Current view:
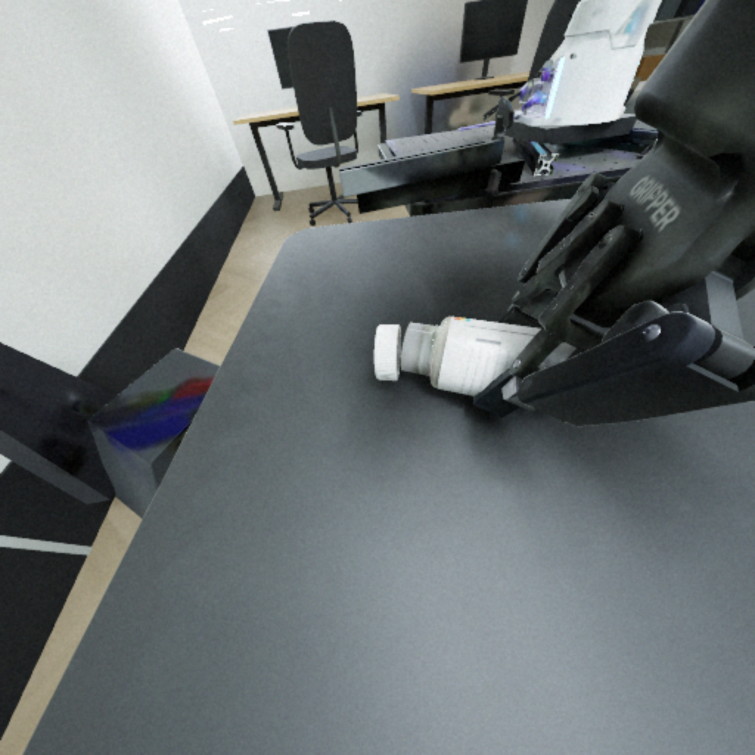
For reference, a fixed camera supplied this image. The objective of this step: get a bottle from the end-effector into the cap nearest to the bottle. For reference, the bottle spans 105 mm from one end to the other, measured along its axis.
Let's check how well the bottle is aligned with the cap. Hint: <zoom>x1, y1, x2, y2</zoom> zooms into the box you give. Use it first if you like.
<zoom>360, 260, 520, 420</zoom>
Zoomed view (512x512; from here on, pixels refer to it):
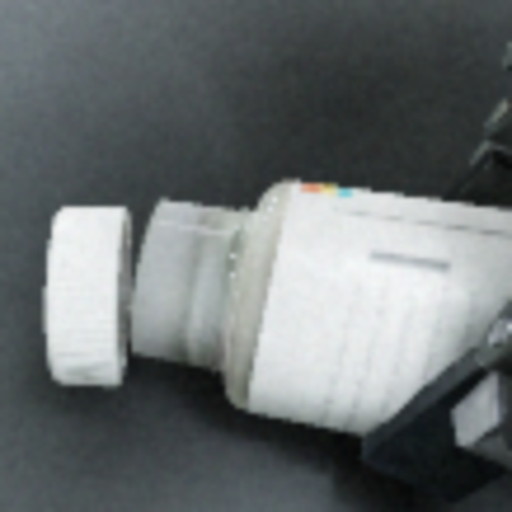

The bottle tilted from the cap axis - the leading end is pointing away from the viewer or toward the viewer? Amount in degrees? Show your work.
If it were straight, the bottle would be seen about 87° from end-on
It's seen about 81° from end-on
Its back end leans 87 - 81 = 6° toward the viewer, so its leading end points away from the viewer
Answer: Away, 6°

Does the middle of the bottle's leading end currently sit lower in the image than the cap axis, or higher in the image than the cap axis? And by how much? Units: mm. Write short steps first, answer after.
Leading end at [149, 277], cap at [123, 297]
Gap along the axis ≈ 5.6 mm
Pushed straight in, it lands at [125, 277]
Its miss has a component of 20.5 px toward the top of the picture
Scale that way ≈ 4.45 px/mm
Offset = 20.5 / 4.45 = 4.6 mm
Answer: Higher, 4.6 mm

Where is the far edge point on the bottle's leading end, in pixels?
[161, 280]

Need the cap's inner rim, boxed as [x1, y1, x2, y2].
[116, 219, 129, 374]

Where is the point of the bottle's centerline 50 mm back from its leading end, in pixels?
[380, 317]

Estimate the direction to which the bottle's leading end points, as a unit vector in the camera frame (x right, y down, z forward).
[-0.95, -0.20, 0.25]
